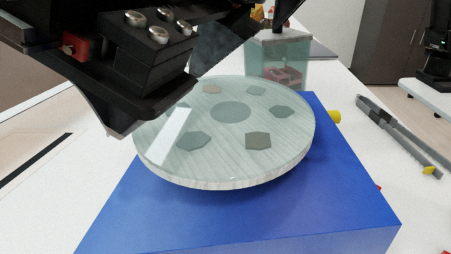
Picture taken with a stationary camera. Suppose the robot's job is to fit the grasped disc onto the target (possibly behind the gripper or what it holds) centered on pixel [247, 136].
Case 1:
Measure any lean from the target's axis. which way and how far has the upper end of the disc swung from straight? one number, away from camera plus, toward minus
-2°
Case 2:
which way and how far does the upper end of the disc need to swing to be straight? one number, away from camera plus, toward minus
+2°
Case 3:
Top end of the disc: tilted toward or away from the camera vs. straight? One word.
toward
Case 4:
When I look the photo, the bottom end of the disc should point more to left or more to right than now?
right
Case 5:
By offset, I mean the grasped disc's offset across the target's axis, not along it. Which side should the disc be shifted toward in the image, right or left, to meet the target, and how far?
Right, 12.3 mm
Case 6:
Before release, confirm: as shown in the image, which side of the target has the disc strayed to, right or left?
Left
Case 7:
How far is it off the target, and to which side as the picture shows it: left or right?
12.3 mm to the left
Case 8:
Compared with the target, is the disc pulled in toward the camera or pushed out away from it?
Pulled in
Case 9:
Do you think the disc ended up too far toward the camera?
Yes
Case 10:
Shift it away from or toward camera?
Away
